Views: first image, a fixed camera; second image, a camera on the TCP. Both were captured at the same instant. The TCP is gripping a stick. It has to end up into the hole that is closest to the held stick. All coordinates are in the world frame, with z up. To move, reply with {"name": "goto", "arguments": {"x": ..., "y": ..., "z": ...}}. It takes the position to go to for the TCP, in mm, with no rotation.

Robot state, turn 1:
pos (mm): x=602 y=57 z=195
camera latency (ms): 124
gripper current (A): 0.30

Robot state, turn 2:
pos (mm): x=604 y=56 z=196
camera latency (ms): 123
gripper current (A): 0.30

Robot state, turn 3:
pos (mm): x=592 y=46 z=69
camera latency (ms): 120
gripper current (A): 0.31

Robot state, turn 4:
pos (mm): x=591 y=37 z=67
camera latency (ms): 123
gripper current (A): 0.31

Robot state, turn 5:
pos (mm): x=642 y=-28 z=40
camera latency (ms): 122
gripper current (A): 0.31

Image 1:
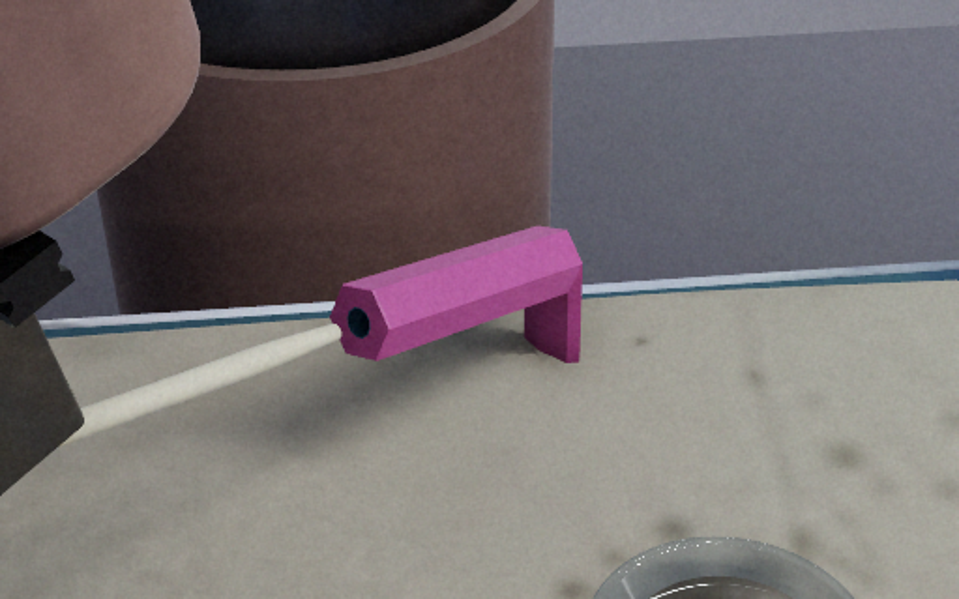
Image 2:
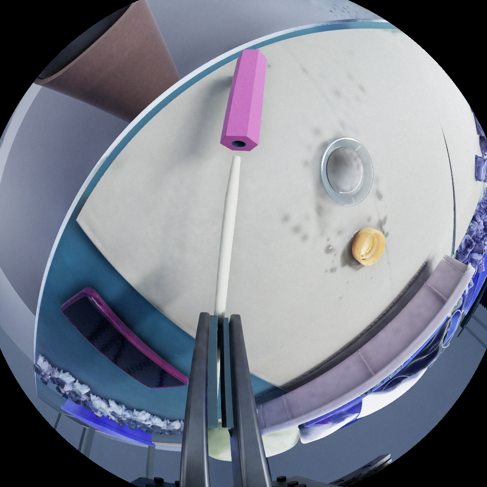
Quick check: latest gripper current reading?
0.31 A
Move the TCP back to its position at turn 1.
{"name": "goto", "arguments": {"x": 602, "y": 57, "z": 195}}
